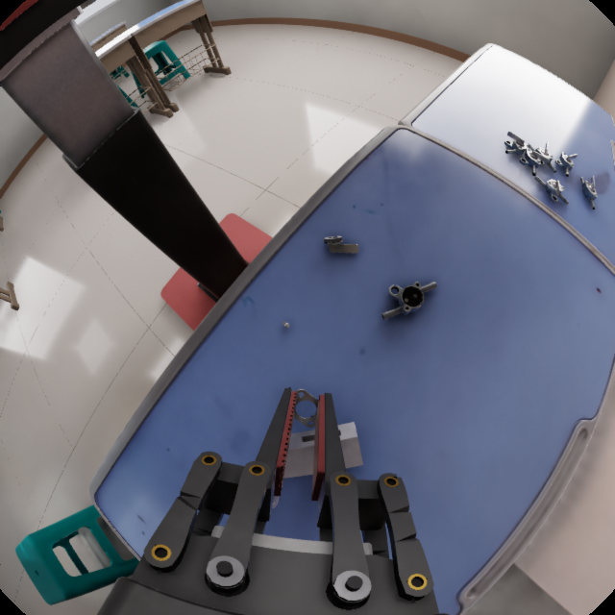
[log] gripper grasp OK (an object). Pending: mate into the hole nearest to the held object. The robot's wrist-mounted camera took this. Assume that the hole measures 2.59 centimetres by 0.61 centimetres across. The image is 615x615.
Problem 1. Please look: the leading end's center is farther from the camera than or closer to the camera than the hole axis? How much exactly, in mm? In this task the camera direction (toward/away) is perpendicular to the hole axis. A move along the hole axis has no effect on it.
farther, 10.2 mm
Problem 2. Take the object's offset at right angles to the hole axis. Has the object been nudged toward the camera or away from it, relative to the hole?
Away from it
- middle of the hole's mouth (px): (320,436)
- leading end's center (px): (311,427)
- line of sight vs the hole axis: 53°
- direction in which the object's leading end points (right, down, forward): [0.26, 0.95, 0.18]
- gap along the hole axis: 1.9 mm
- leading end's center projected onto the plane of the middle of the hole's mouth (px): (312,429)
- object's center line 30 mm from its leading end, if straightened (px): (301,389)
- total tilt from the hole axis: 2°
